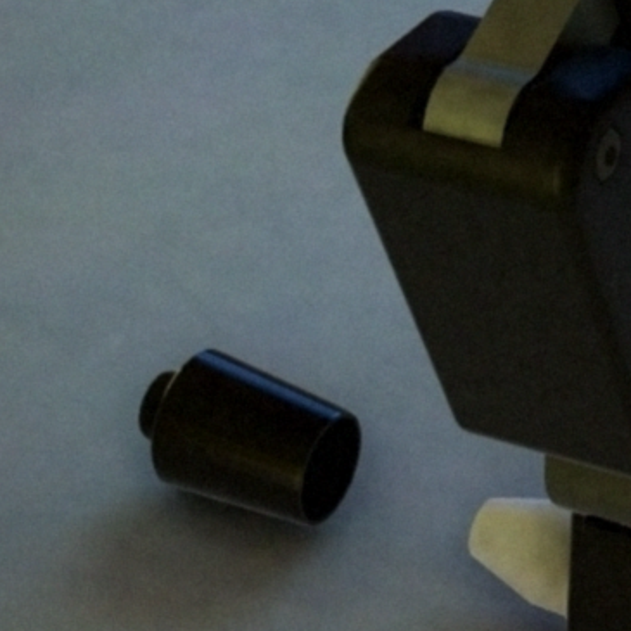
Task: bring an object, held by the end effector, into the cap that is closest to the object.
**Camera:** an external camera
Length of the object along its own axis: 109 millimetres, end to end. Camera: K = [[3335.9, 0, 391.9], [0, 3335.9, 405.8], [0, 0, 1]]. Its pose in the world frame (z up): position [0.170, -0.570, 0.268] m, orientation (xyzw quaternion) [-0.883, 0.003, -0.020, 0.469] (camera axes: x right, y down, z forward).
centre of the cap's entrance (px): (330, 469)
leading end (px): (483, 527)
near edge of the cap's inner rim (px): (308, 460)
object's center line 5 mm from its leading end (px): (517, 539)
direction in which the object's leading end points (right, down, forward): [-0.86, -0.31, 0.41]
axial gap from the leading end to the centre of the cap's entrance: 23 mm
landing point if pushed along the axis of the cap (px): (332, 470)
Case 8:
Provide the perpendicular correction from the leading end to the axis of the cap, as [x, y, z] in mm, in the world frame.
[-0.3, -0.5, 0.5]
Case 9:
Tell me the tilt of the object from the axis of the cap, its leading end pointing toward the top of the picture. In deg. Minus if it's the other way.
-1
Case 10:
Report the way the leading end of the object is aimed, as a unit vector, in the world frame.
[-0.85, 0.53, 0.00]
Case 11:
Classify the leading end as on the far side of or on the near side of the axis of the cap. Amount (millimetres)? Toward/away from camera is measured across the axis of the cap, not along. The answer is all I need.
far side, 1 mm
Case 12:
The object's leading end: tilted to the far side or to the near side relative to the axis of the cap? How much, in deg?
0 degrees
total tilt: 1 degree
